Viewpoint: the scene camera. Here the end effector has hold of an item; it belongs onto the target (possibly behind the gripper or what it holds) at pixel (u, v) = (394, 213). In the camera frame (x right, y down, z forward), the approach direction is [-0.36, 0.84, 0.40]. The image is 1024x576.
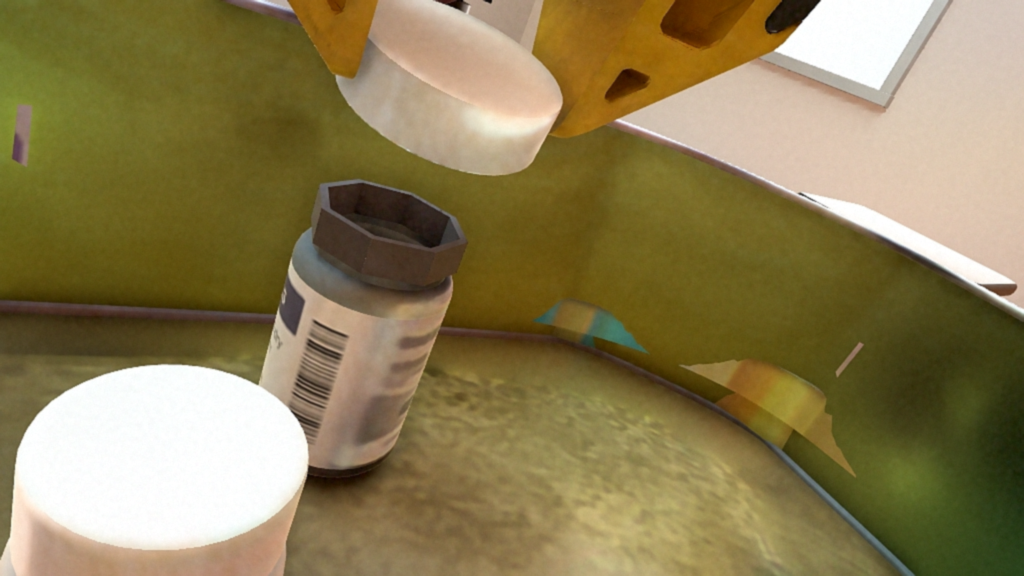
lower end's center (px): [439, 111]
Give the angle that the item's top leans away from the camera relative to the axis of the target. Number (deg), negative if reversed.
-13.6
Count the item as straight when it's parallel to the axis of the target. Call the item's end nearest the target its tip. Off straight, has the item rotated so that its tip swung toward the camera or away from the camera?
Away from the camera
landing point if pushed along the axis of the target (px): [401, 227]
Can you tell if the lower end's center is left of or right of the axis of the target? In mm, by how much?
right, 1.8 mm
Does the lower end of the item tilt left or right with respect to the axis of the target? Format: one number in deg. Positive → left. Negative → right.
4.0
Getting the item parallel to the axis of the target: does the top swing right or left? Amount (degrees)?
left, 4.0°
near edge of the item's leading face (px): [422, 160]
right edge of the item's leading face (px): [534, 153]
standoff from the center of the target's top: 20.8 mm
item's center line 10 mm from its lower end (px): [464, 53]
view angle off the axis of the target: 69.1°
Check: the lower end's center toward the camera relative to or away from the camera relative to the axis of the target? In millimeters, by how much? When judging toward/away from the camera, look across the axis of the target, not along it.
toward, 5.4 mm
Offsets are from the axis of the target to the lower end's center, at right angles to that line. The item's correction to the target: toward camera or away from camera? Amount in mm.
Away from camera, 5.4 mm.
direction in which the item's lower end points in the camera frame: [-0.43, 0.69, 0.58]
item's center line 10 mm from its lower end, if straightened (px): [460, 48]
